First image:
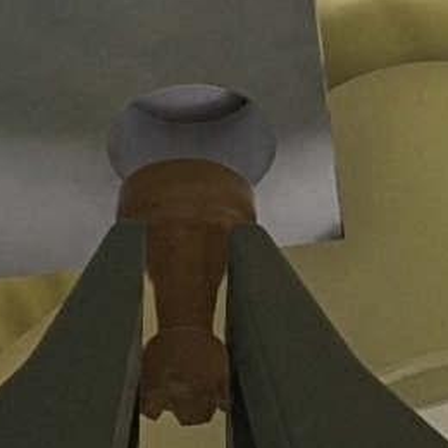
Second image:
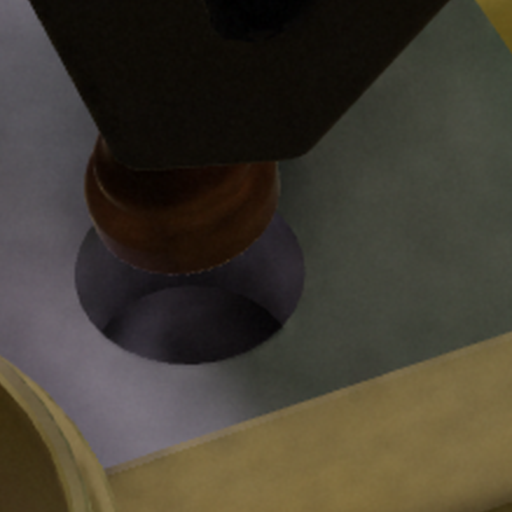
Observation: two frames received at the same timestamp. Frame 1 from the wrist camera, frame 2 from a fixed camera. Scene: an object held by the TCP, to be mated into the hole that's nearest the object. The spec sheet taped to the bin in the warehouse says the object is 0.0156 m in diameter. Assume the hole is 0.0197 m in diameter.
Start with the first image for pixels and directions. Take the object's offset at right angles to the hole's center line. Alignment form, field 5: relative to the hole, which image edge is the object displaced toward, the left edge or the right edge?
Left edge

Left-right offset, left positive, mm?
1 mm

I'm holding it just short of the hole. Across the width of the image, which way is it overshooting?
To the left.

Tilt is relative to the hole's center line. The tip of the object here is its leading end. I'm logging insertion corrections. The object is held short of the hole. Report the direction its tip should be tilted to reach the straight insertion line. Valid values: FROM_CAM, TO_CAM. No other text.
FROM_CAM

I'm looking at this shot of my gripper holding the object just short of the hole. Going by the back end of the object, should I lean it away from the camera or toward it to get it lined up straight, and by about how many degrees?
Toward the camera, 9°
